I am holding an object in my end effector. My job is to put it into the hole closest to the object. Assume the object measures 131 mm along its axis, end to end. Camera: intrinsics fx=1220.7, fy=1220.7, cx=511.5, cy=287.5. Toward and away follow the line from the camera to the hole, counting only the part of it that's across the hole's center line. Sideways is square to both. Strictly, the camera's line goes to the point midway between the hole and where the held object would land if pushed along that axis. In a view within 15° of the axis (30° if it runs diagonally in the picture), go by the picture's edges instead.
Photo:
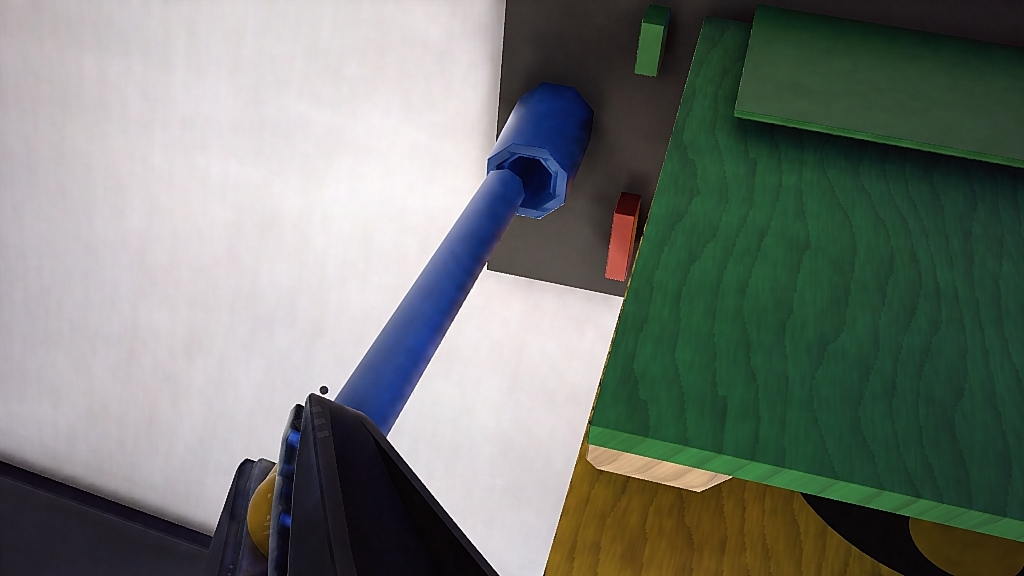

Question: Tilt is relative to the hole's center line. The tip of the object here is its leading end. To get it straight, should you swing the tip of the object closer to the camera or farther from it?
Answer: closer
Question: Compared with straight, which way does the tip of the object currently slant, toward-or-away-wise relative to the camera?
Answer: Away from the camera
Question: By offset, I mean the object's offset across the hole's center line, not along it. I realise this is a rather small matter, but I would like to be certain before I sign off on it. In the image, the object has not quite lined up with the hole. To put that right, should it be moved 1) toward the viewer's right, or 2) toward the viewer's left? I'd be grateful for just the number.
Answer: 1
